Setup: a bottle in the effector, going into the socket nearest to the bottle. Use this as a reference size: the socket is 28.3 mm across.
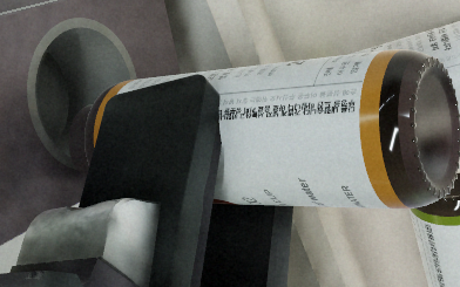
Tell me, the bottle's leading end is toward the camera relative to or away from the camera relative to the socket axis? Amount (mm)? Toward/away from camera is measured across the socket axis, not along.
toward, 0.5 mm
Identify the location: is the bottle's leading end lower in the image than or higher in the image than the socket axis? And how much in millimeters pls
lower, 10.2 mm
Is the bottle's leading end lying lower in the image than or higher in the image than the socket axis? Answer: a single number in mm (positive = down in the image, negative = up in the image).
+10.2
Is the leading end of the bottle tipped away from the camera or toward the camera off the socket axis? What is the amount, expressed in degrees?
toward, 1 degree
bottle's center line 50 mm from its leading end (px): (314, 132)
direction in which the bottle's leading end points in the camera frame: [-0.75, 0.06, 0.65]
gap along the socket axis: 2.4 mm
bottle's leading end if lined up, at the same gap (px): (95, 93)
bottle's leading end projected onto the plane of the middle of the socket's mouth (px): (88, 142)
